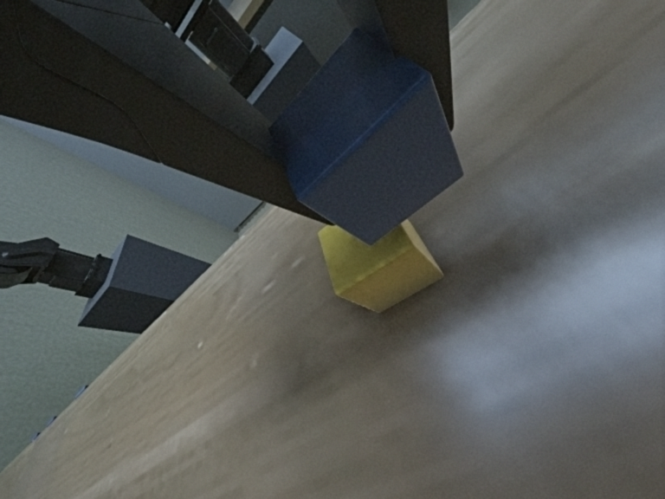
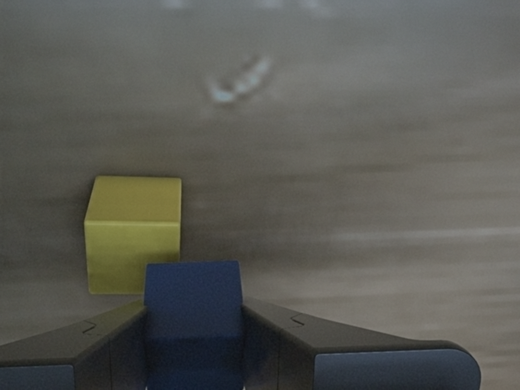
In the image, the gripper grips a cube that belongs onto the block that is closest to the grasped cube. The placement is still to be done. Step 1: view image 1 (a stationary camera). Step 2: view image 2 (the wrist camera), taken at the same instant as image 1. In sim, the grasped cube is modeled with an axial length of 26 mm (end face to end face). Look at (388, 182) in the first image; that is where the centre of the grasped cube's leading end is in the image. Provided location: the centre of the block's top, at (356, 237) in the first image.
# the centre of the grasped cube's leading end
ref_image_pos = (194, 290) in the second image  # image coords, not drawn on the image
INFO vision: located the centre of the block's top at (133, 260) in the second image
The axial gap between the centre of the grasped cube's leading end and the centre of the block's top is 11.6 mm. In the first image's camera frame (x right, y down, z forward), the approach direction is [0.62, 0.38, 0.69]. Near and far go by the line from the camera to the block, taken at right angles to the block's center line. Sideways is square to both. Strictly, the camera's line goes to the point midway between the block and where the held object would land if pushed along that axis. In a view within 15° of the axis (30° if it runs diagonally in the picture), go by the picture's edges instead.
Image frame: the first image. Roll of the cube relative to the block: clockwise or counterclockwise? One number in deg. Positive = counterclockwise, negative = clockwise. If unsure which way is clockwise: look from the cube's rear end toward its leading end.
3
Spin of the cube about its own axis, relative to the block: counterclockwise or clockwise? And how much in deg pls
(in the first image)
3 deg counterclockwise
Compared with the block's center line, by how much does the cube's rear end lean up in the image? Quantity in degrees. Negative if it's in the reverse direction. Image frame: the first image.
-1
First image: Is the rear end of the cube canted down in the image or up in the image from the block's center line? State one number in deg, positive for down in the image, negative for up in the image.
1
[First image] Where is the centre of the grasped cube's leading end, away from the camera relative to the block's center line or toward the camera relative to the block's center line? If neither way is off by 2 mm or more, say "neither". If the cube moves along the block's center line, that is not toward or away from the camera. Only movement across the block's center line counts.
toward
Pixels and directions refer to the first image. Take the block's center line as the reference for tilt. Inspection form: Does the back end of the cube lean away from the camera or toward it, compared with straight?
The back end leans 7° toward the camera.
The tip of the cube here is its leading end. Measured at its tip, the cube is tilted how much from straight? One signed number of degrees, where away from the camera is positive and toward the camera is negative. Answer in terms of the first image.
+7°
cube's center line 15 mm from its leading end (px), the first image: (359, 146)
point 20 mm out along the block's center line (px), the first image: (313, 205)
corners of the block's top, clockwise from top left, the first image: (316, 232), (376, 183), (414, 245), (334, 296)
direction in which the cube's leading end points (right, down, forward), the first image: [0.58, 0.29, 0.76]
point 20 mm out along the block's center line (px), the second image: (127, 306)
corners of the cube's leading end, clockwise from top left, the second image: (145, 262), (239, 258), (237, 316), (151, 320)
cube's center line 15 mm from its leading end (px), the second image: (194, 332)
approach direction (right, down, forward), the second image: [-0.10, -0.53, 0.84]
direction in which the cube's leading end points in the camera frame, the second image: [-0.10, -0.62, 0.78]
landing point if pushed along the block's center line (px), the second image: (193, 265)
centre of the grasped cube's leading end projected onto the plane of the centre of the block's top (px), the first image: (407, 205)
